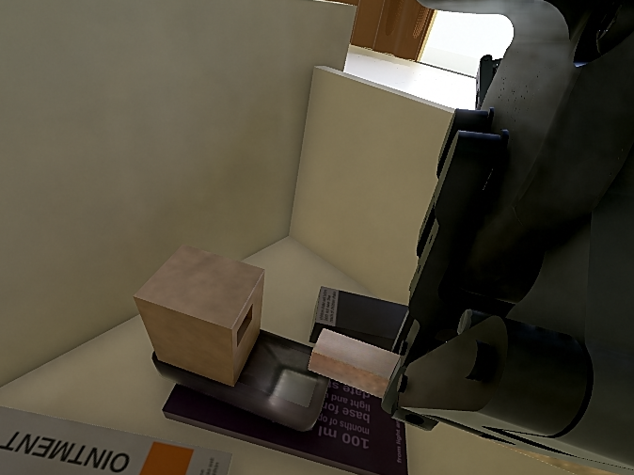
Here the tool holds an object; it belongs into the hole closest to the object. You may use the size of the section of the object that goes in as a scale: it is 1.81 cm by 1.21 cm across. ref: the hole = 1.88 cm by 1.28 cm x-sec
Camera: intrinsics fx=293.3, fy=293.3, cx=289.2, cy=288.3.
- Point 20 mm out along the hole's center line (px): [283, 338]
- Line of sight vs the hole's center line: 77°
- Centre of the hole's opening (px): [244, 325]
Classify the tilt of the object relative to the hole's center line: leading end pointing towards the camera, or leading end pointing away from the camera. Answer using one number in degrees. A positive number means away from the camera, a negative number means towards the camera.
6
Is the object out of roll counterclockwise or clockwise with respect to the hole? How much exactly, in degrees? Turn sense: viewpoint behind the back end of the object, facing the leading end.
Clockwise, 12°
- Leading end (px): [315, 347]
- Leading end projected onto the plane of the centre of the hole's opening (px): [245, 324]
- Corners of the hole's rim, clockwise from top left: [252, 302], [251, 318], [237, 347], [236, 332]
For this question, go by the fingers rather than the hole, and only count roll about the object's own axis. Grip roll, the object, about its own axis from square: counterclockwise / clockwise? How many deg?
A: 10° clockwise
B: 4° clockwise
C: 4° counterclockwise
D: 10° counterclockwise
A
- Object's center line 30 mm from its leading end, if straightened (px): [378, 368]
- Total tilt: 7°
